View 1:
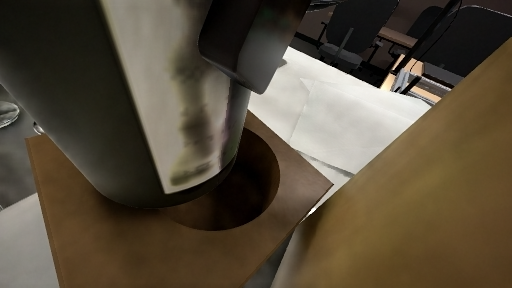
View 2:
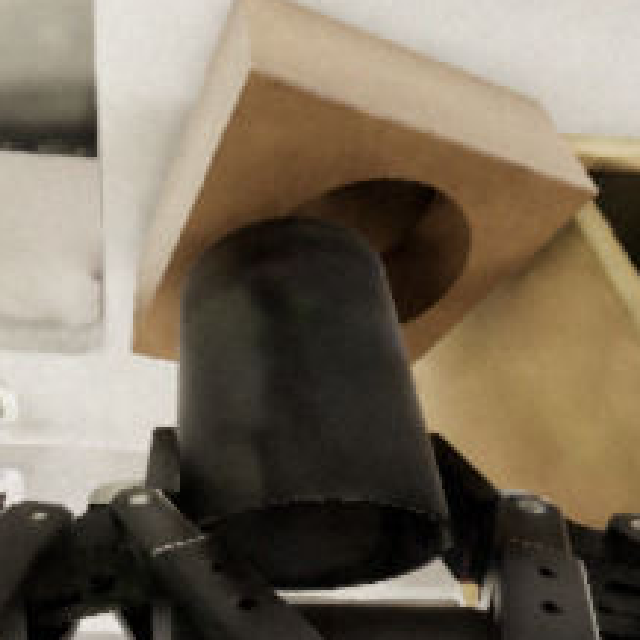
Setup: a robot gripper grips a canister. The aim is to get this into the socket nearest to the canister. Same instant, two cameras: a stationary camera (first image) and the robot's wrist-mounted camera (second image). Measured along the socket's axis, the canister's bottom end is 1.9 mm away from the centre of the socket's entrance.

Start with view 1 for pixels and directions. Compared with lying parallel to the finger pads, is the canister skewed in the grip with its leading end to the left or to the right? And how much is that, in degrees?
0°
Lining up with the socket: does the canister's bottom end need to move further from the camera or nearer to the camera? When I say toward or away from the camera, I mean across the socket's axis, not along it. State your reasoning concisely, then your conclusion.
View 1: leading end at [172, 147], socket at [219, 163]
View 2: leading end at [279, 294], socket at [356, 271]
Let g be the gap along the axis, d the offset away from view 1's camera, and s the offset to the right in view 1
s ≈ -22.3 mm
In view 1 it looks 4.8 mm out along the axis: 0.6 g + 0.79 d + 0.16 s = 4.8
In view 2 it looks 0.3 mm out along the axis: 0.71 g - 0.66 d - 0.22 s = 0.3
Solving: g = 2.0 mm, d = 9.1 mm
So: nearer
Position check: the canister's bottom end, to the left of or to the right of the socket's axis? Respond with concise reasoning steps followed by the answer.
Leading end at [172, 147], socket at [219, 163]
Gap along the axis ≈ 1.9 mm
Pushed straight in, it lands at [172, 150]
Its miss has a component of 46.4 px to the left
Scale that way ≈ 2.08 px/mm
Offset = 46.4 / 2.08 = 22.3 mm
So: left
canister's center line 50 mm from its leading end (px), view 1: [152, 37]
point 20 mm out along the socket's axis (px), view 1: [223, 135]
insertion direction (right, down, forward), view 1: [-0.23, 0.67, 0.70]
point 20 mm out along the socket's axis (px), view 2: [368, 320]
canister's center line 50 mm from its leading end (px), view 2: [295, 431]
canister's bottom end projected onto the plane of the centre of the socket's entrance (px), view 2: [279, 290]
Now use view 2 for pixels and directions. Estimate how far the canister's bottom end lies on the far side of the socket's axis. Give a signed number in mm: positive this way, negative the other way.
0.5
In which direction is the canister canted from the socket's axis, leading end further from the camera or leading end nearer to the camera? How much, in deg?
nearer, 1°
